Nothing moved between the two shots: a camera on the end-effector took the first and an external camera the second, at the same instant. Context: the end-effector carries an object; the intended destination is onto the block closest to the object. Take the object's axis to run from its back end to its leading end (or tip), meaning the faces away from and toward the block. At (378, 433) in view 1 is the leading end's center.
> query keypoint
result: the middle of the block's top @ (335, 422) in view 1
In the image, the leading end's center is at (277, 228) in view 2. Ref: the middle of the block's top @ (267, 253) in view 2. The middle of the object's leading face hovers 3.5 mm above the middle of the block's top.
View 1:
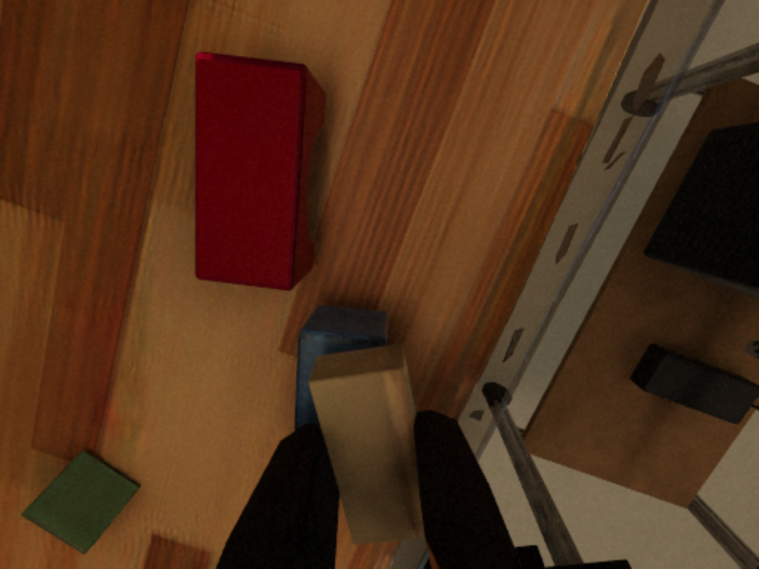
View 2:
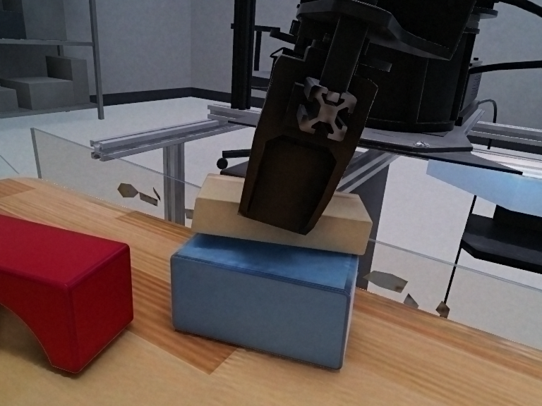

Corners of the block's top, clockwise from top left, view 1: (296, 332), (387, 341), (370, 503), (289, 494)
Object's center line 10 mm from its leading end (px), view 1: (376, 456)
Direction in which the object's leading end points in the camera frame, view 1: [0.04, -0.32, 0.95]
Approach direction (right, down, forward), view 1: [0.04, -0.25, 0.97]
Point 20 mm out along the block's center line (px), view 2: (271, 198)
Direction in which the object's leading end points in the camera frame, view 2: [-0.15, 0.92, 0.37]
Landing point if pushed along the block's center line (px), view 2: (277, 236)
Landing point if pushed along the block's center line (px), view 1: (378, 426)
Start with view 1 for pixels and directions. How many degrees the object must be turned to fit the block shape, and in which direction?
16° clockwise
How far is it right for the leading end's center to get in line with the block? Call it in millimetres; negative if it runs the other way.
-14
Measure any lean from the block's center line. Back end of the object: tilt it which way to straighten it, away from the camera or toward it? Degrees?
Toward the camera, 4°
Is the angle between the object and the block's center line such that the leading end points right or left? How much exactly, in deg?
1 deg left
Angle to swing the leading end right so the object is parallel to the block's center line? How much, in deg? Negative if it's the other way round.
+1
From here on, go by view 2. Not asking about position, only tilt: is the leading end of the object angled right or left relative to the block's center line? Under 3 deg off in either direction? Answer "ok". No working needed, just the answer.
Left
